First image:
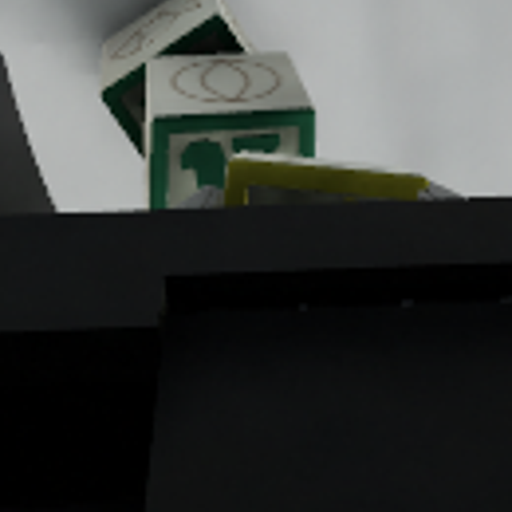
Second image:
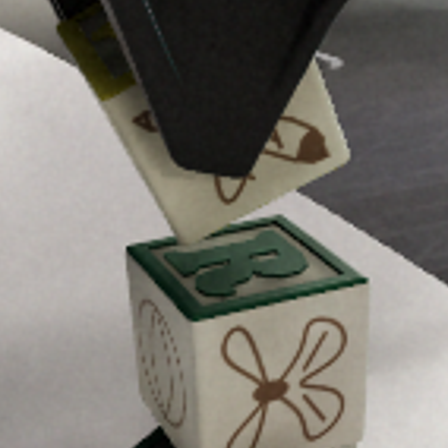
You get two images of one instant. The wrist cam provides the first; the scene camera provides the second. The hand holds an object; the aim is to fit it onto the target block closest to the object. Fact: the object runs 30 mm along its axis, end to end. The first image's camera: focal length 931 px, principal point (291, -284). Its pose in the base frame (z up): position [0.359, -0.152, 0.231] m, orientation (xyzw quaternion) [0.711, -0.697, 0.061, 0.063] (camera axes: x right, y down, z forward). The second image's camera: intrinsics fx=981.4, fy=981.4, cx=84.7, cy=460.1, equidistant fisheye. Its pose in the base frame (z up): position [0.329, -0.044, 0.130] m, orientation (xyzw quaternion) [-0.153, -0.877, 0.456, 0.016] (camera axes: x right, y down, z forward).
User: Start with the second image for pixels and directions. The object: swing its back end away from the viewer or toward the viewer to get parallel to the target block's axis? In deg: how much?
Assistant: 19 degrees away

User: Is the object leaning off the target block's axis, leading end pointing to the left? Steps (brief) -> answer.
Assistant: Leading end at (235, 159)
10 mm back along its center line: (213, 113)
If it were straight, that would be at (231, 101)
The difference has a component of 18.9 px to the left
At about 6.33 px/mm, that's 18.9 / 6.33 = 3.0 mm
Its back end leans asin(3.0 / 10) = 17° that way, so its leading end points to the right
Answer: no

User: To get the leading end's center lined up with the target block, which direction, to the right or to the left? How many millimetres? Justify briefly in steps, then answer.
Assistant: Leading end at (235, 159), target block at (242, 259)
Gap along the axis ≈ 11.8 mm
Pushed straight on, it lands at (238, 225)
Its miss has a component of 2.8 px to the left
Scale that way ≈ 6.16 px/mm
Offset = 2.8 / 6.16 = 0.5 mm
Answer: 0.5 mm right

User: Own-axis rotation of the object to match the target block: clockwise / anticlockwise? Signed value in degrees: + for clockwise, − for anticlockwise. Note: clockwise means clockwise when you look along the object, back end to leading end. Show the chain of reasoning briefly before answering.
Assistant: Across its leading end, its midline runs from (155, 202) to (314, 118)
Matched to the target block, that would run from (158, 207) to (309, 114)
So it's rolled about 6° clockwise
Answer: -6

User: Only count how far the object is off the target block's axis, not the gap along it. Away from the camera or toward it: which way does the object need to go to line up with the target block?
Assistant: toward
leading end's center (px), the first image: (315, 256)
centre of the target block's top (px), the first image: (233, 195)
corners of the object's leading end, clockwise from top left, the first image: (237, 150), (407, 166), (400, 371), (216, 351)
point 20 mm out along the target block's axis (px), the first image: (247, 260)
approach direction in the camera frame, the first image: [-0.17, 0.00, 0.98]
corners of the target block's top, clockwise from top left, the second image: (121, 243), (284, 210), (375, 278), (189, 320)
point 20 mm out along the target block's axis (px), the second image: (236, 137)
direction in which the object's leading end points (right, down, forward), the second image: [0.43, 0.53, 0.73]
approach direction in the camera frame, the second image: [0.11, 0.80, 0.58]
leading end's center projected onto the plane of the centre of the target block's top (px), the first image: (302, 218)
